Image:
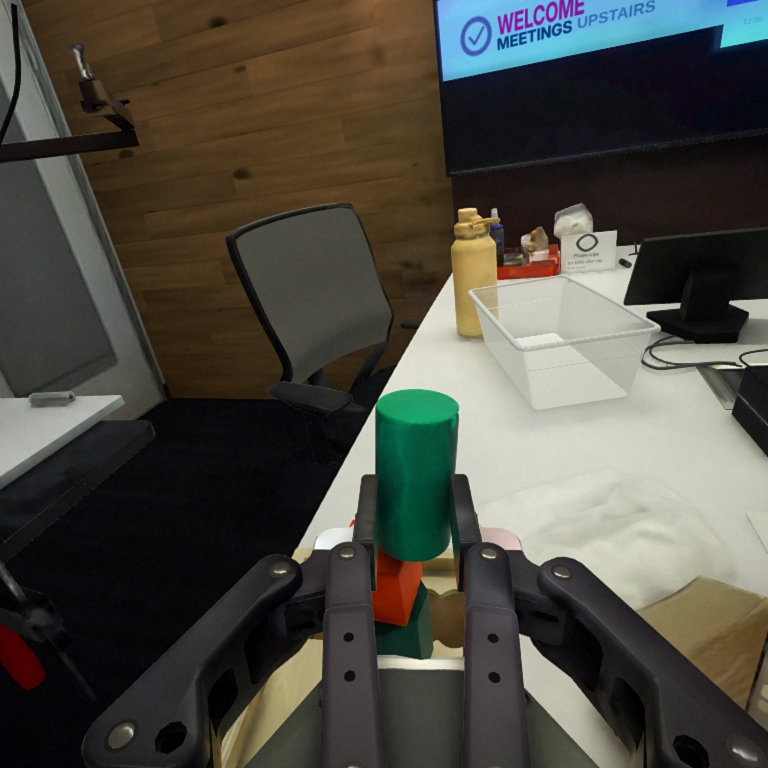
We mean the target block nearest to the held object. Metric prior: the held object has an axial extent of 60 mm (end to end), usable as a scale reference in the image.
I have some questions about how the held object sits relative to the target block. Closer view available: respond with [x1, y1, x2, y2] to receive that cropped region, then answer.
[280, 360, 540, 620]
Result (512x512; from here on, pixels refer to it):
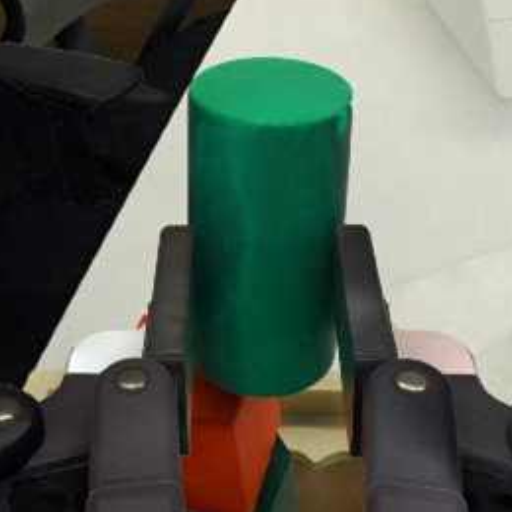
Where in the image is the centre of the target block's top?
[183, 363]
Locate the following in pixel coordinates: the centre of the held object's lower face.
[261, 347]
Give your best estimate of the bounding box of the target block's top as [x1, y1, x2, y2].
[93, 310, 268, 427]
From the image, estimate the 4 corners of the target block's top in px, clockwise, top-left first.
[142, 310], [268, 324], [233, 427], [93, 407]
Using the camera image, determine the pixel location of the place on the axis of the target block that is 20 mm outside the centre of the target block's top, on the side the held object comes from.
[169, 290]
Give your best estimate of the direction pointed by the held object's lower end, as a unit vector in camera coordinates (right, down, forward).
[0.00, 0.92, 0.38]
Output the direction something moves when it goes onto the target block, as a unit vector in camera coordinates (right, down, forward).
[0.14, 0.89, 0.42]
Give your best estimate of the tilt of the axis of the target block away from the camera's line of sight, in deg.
47 degrees
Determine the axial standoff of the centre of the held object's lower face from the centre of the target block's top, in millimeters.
3 mm
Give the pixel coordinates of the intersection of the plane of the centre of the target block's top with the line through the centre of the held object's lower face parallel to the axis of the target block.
[263, 360]
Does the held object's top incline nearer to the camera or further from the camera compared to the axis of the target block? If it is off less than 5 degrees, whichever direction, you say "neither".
neither
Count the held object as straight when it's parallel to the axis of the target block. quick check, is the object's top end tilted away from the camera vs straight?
yes
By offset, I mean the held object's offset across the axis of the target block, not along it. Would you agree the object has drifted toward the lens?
Yes
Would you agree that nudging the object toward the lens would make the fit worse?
Yes
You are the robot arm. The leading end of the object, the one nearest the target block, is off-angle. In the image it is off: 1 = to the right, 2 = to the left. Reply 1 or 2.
2
